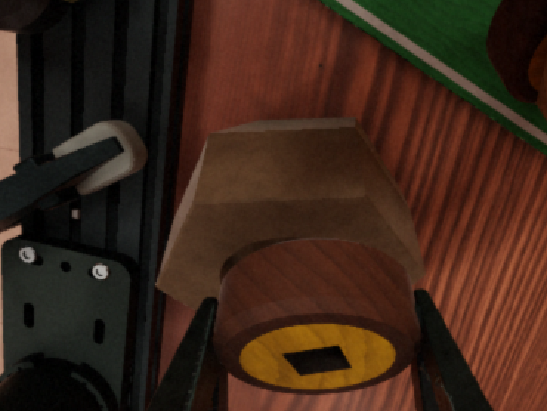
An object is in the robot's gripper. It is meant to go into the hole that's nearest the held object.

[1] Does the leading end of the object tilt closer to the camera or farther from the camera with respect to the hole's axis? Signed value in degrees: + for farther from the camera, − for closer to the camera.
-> 0
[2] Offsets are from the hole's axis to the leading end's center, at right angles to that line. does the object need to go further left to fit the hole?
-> yes
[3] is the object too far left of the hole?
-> no
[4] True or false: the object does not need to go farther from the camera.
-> False
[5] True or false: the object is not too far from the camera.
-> True
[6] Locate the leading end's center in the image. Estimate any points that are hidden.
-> (316,290)
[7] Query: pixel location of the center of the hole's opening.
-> (291,282)
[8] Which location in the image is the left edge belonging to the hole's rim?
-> (220,283)
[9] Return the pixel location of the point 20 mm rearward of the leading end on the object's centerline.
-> (318,360)
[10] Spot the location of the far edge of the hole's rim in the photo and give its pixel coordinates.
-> (292,317)
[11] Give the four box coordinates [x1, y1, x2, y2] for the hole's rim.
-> [219, 237, 361, 316]
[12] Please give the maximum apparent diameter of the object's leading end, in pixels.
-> 180 px
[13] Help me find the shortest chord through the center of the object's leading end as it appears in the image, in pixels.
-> 98 px
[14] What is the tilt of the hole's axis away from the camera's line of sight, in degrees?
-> 56°
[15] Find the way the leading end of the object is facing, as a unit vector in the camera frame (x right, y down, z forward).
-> [-0.03, -0.75, 0.66]
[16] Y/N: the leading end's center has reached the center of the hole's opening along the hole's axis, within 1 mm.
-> No
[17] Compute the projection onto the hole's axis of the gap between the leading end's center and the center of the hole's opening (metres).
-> 0.0244 m
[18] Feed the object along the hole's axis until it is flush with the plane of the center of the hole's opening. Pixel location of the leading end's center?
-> (314,225)
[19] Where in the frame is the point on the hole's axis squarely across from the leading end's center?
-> (290,343)
